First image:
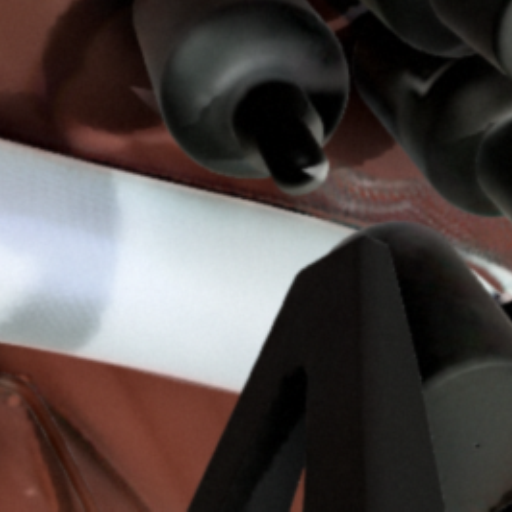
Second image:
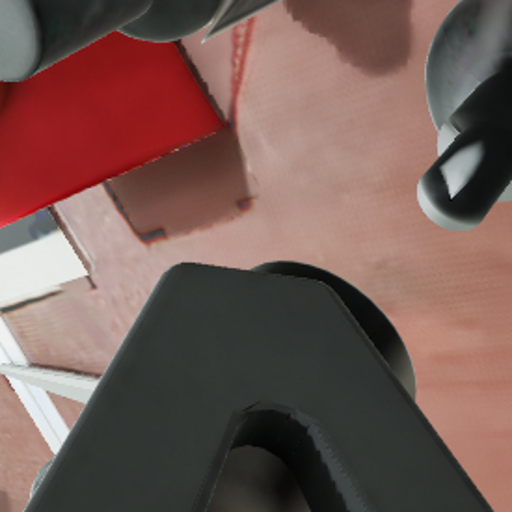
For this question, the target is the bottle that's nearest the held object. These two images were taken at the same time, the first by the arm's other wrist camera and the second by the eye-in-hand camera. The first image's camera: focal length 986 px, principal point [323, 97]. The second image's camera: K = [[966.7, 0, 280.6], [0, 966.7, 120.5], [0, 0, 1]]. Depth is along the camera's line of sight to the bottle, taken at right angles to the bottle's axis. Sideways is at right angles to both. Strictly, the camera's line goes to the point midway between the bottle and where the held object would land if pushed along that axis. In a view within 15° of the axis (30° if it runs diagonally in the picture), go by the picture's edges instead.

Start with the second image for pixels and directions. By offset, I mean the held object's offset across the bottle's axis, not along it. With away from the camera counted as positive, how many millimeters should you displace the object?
2 mm
